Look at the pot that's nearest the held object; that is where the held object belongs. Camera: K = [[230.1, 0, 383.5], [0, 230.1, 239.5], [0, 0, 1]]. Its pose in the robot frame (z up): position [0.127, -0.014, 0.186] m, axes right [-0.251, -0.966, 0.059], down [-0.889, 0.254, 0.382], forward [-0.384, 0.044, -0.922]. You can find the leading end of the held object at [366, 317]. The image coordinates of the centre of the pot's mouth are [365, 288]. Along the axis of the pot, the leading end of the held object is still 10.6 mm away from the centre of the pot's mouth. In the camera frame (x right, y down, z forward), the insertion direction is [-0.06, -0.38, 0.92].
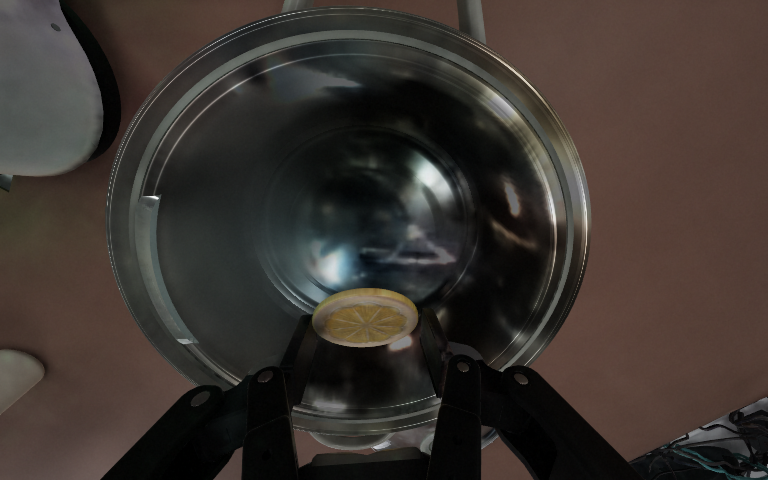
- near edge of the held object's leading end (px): [367, 286]
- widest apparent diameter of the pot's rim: 390 px
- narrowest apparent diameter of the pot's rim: 343 px
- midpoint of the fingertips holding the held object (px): [366, 318]
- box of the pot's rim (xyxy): [160, 63, 550, 407]
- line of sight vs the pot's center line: 34.3°
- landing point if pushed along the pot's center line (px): [366, 305]
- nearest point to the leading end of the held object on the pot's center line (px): [365, 299]
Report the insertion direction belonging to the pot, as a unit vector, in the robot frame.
[0.00, 0.00, -1.00]
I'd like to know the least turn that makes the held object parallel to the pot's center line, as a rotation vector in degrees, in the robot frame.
[4, 19, 0]
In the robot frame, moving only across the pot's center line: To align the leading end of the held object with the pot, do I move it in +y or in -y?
-y
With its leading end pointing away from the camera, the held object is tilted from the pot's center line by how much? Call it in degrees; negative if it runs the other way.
-19.9
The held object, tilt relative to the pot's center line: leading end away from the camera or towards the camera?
towards
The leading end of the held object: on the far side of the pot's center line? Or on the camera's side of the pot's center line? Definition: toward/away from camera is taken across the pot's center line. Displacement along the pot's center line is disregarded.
far side
